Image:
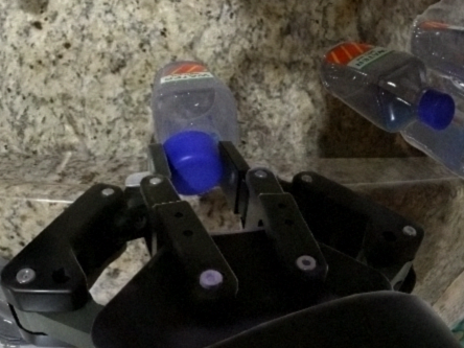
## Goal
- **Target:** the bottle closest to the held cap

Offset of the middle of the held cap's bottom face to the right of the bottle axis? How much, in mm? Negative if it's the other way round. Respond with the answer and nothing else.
-9.5
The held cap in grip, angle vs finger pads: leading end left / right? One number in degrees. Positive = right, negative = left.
0
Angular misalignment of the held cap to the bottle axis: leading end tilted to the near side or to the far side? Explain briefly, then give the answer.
If it were straight, the held cap would be seen about 25° from end-on
It's seen about 45° from end-on
Its tail end leans 45 - 25 = 20° to the far side, so its leading end points to the near side
Answer: near side
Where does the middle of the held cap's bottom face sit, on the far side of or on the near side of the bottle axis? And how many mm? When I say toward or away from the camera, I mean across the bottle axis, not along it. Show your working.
Leading end at (188, 152), bottle at (205, 150)
Gap along the axis ≈ 32.7 mm
Pushed straight on, it lands at (184, 130)
Its miss has a component of 24.2 px to the near side
Scale that way ≈ 1.49 px/mm
Offset = 24.2 / 1.49 = 16.2 mm
Answer: 16.2 mm to the near side
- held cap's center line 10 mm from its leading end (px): (191, 166)
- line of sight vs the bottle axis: 25°
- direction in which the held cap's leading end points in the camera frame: [-0.08, -0.66, 0.75]
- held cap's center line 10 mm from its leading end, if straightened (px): (190, 161)
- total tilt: 21°
